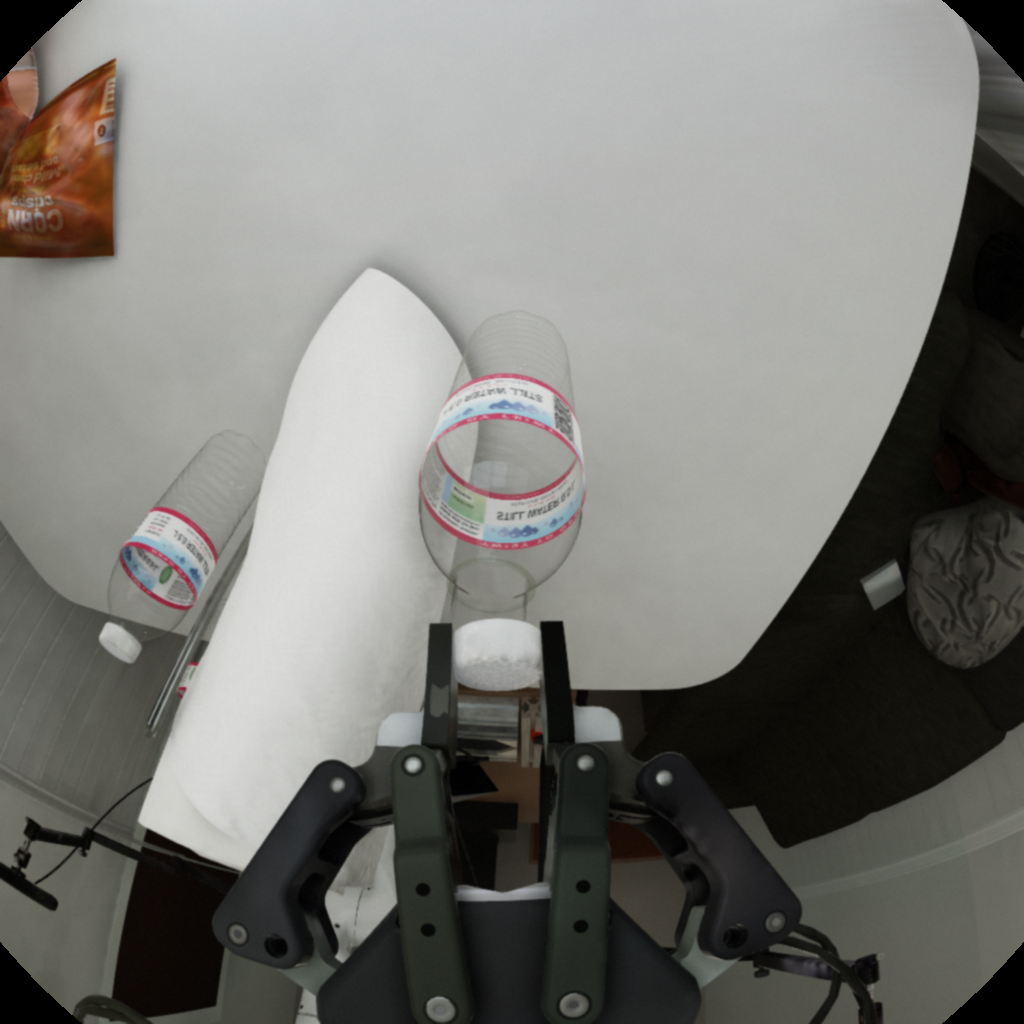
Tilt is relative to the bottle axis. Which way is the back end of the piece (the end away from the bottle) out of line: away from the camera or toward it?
Away from the camera

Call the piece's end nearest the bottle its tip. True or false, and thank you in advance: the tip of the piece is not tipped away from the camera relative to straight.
True

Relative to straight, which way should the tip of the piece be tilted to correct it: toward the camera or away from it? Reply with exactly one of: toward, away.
away

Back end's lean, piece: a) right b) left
a

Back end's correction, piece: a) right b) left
b

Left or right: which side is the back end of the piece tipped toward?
Right

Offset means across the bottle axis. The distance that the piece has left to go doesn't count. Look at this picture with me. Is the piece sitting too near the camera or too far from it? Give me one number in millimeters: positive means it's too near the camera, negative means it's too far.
-6.6 mm

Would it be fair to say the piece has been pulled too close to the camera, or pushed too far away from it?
pushed

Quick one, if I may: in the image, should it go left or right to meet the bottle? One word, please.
left
